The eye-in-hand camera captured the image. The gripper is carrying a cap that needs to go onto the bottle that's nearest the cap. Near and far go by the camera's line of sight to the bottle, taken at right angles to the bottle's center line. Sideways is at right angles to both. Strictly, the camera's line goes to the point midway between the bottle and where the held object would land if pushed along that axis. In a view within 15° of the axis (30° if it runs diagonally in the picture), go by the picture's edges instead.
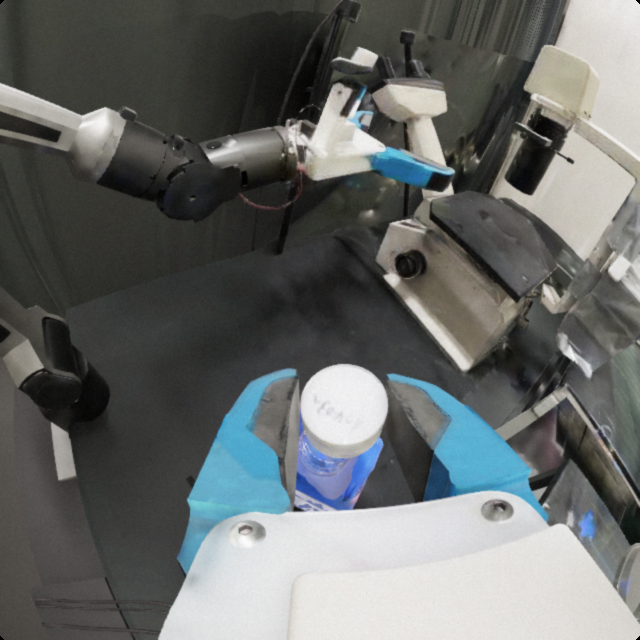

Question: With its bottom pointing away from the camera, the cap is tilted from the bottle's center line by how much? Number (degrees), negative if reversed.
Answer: 7
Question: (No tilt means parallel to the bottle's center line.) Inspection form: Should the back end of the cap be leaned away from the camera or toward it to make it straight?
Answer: The back end should be leaned 7° away from the camera.
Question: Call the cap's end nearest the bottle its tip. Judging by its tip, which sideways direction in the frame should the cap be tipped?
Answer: Left
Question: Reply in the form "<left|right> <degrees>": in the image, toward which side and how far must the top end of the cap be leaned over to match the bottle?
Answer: right 8
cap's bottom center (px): x=343, y=418
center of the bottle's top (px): x=331, y=437
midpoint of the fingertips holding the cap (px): x=342, y=393
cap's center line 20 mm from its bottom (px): x=343, y=405
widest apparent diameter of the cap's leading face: 80 px
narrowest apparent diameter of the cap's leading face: 75 px
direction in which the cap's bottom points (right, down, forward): [0.05, 0.59, 0.81]
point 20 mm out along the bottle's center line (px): x=337, y=427
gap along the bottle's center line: 33.4 mm
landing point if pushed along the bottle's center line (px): x=331, y=437
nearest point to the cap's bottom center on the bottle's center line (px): x=343, y=419
